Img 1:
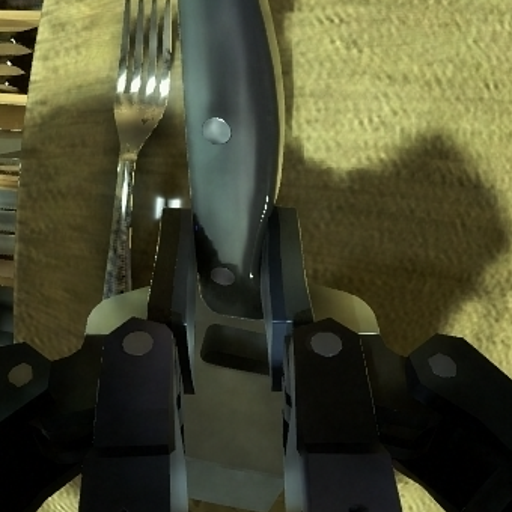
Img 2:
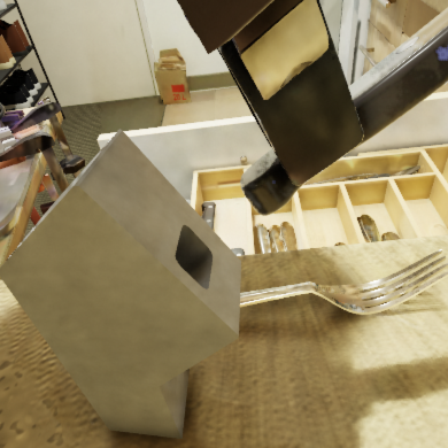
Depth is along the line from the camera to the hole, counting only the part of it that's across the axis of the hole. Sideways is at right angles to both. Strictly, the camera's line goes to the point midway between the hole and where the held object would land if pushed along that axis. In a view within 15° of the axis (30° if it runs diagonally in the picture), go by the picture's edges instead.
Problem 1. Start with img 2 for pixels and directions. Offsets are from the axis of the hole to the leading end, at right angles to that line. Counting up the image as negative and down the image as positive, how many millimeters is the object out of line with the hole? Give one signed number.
-3 mm

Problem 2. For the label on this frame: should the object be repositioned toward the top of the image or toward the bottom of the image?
Bottom

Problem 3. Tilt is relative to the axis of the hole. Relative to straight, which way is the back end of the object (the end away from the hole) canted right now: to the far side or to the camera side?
Far side

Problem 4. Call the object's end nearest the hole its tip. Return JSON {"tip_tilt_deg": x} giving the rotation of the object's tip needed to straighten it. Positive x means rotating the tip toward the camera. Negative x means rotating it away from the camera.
{"tip_tilt_deg": -9}

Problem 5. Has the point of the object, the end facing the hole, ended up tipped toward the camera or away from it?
Toward the camera
